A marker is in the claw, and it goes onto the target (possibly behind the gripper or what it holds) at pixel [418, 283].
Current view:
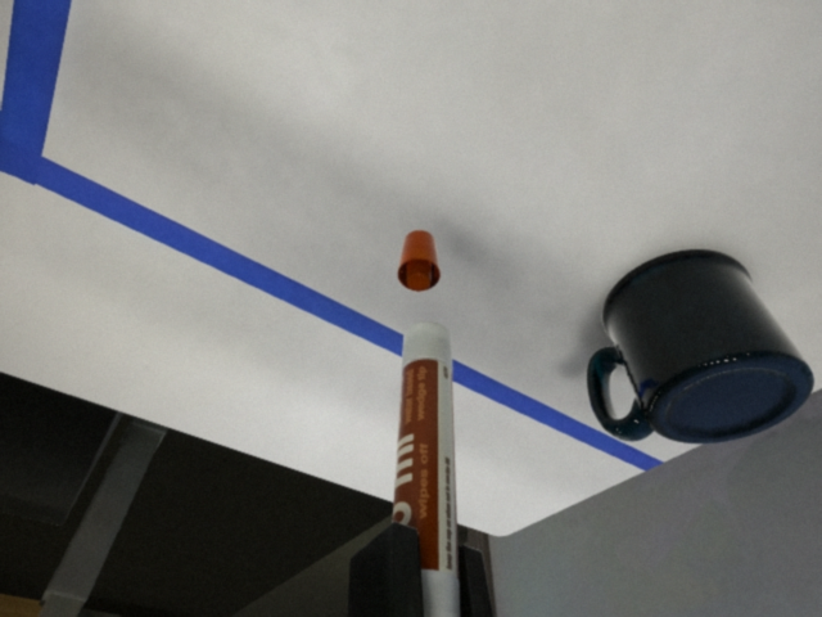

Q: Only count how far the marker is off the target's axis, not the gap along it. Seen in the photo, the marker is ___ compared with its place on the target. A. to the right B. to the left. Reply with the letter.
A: A

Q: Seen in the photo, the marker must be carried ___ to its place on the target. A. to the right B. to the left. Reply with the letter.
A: B

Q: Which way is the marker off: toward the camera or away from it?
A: Toward the camera, 2 mm.

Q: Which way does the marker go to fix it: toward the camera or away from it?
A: Away from the camera, 2 mm.
